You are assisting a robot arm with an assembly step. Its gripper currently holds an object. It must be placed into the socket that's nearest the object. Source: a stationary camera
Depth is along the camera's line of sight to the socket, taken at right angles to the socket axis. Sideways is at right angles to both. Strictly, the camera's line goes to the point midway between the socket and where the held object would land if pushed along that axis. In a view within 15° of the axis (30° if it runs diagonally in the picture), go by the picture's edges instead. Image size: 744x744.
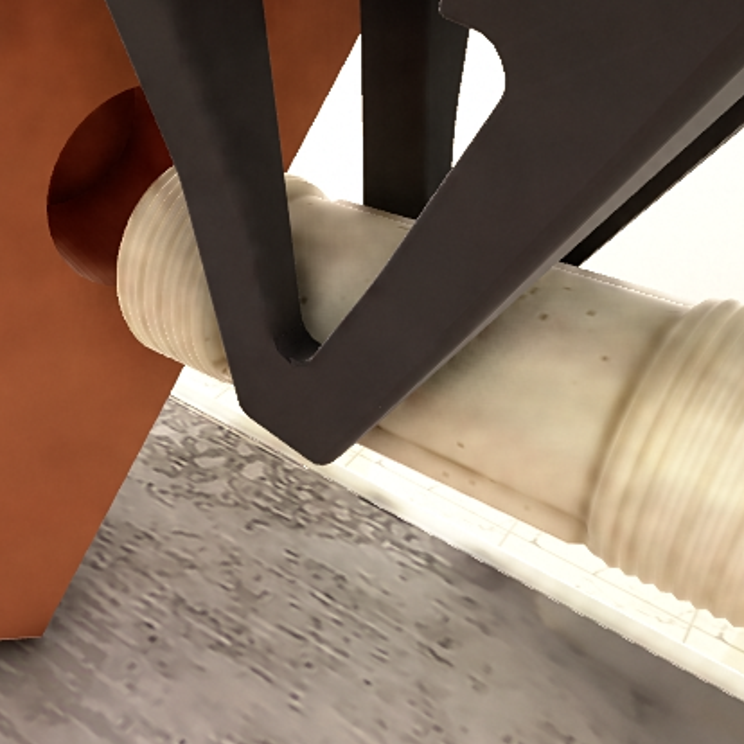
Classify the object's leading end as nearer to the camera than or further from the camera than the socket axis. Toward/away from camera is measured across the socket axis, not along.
Further
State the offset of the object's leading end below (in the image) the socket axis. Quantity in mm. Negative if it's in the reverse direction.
3
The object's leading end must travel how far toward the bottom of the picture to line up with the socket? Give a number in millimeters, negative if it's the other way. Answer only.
-3
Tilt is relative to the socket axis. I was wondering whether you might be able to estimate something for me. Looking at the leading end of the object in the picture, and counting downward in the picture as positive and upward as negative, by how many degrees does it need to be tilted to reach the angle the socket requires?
-14°
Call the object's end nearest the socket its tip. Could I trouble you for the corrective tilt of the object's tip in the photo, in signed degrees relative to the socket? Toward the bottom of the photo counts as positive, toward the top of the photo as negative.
-14°
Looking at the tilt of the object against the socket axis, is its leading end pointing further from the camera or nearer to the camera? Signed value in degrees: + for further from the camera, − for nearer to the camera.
-6
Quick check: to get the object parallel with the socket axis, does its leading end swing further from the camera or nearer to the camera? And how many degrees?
Further, 6°
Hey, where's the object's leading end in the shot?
(186, 253)
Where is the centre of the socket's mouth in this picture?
(144, 190)
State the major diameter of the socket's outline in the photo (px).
218 px
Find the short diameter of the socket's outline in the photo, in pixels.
170 px
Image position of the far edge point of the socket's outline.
(204, 240)
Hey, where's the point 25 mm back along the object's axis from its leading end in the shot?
(319, 303)
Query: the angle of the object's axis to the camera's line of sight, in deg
51°
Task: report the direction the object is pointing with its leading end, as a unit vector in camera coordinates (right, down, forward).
[-0.72, -0.36, 0.60]
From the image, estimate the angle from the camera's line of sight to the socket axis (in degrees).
39°
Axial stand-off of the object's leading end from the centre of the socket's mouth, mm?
13 mm
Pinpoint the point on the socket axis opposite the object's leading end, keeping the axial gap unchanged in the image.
(187, 224)
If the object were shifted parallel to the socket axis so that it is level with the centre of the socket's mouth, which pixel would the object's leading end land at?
(145, 219)
